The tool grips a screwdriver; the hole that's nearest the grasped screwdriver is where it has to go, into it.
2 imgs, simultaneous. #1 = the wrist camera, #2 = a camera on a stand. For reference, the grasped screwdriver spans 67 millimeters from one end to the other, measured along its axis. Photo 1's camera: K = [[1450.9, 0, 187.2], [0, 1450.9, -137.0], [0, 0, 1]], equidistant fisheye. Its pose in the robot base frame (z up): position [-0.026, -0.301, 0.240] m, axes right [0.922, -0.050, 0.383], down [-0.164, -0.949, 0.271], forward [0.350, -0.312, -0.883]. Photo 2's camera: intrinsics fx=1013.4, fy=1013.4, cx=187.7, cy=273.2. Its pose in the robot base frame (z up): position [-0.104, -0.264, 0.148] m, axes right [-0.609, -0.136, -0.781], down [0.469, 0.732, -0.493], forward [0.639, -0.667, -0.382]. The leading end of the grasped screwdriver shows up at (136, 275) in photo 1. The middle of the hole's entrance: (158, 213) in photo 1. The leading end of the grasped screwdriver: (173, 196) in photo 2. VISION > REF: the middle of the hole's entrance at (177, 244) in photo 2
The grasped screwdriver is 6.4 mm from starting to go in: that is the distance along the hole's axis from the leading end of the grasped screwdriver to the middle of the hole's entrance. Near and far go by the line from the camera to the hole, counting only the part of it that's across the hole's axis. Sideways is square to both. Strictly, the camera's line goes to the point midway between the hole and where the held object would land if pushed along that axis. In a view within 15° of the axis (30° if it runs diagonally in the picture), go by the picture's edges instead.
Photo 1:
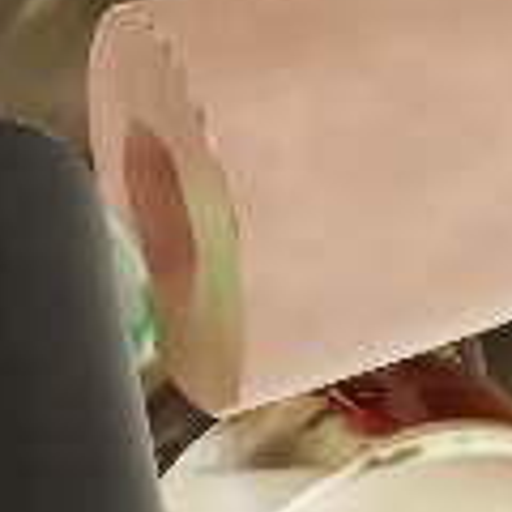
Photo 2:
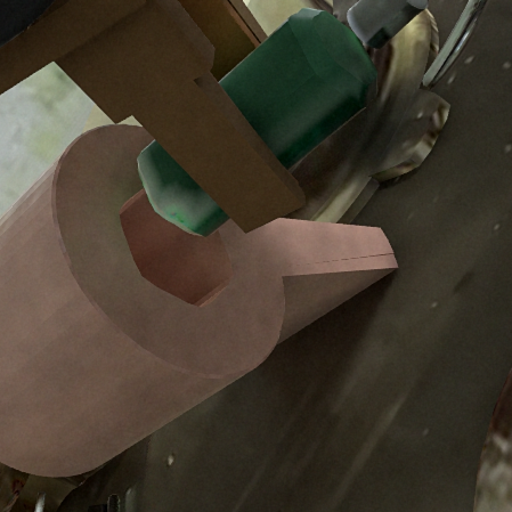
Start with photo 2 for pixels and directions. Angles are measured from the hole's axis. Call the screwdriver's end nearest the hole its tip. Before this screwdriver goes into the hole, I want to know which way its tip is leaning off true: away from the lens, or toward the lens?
Toward the lens

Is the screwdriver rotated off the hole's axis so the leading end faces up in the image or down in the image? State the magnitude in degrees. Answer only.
0 deg

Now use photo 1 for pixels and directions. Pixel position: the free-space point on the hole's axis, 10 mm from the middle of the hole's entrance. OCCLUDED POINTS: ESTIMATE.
(93, 229)

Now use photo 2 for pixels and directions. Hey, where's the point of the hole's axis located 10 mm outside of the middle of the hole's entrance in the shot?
(206, 220)

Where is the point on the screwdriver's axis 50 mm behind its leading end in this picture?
(345, 46)

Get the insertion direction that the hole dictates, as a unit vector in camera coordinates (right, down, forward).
[-0.61, 0.47, 0.64]

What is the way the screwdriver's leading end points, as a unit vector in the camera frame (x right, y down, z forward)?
[-0.64, 0.51, 0.57]

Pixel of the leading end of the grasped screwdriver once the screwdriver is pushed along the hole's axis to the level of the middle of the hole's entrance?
(155, 211)

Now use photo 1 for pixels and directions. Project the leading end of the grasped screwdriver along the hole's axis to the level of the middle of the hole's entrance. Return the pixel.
(178, 264)

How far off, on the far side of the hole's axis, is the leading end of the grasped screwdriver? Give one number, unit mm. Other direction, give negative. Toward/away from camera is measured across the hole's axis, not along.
-3.1
